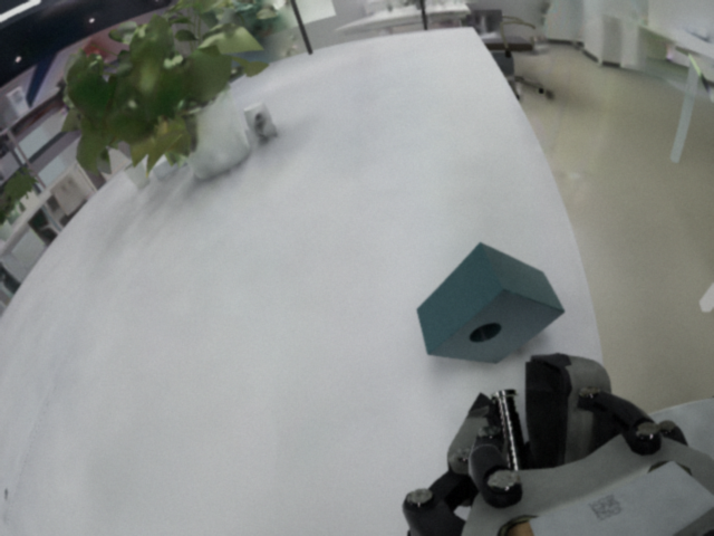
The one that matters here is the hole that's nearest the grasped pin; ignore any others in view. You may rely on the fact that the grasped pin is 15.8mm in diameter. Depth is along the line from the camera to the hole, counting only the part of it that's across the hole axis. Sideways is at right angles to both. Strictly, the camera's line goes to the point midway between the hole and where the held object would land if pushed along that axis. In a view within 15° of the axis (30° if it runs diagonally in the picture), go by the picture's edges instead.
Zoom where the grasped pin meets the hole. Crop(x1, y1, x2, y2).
crop(410, 270, 640, 500)
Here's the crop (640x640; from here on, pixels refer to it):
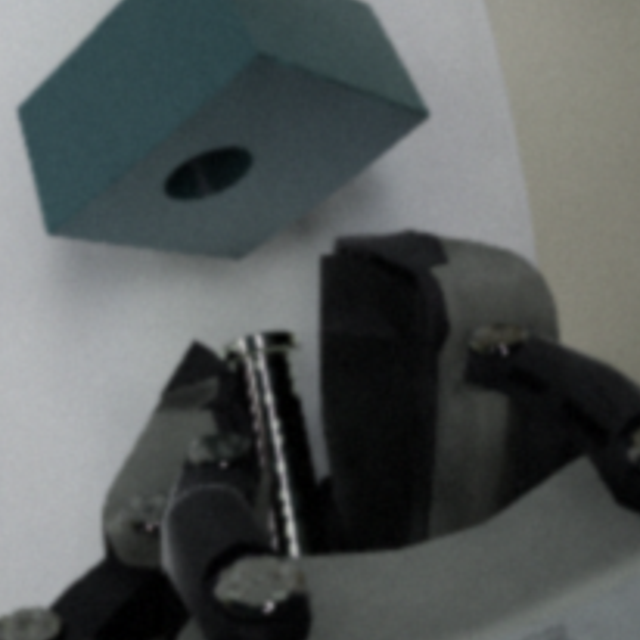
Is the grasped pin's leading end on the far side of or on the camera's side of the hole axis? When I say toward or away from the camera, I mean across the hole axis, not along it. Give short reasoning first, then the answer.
Leading end at [255, 347], hole at [208, 174]
Gap along the axis ≈ 33.0 mm
Pushed straight in, it lands at [205, 194]
Its miss has a component of 16.8 px away from the camera
Scale that way ≈ 2.28 px/mm
Offset = 16.8 / 2.28 = 7.4 mm
So: far side
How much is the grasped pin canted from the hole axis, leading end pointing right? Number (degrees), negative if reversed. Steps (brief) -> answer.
Leading end at [255, 347]
30 mm back along its center line: [285, 507]
If it were straight, that would be at [300, 504]
The difference has a component of 15.6 px left
At about 6.0 px/mm, that's 15.6 / 6.0 = 2.6 mm
Its back end leans asin(2.6 / 30) = 5° that way, so its leading end points right
So: +5
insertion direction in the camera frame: [-0.08, -0.72, 0.69]
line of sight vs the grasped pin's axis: 72°
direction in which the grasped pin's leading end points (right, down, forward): [0.01, -0.72, 0.69]
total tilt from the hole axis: 6°
